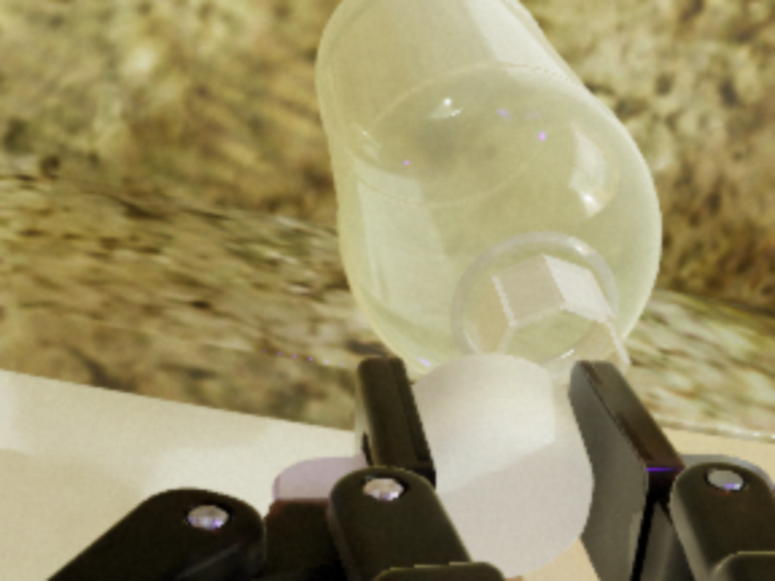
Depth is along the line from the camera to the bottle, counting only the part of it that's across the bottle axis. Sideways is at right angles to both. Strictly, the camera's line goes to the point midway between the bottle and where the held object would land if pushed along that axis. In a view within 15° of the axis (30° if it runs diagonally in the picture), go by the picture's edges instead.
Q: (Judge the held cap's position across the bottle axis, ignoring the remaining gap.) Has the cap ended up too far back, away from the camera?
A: Yes
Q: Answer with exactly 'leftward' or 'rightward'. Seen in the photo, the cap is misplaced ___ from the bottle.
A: leftward
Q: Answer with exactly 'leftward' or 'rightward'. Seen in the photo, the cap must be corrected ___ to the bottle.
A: rightward
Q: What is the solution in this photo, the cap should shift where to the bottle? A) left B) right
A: B
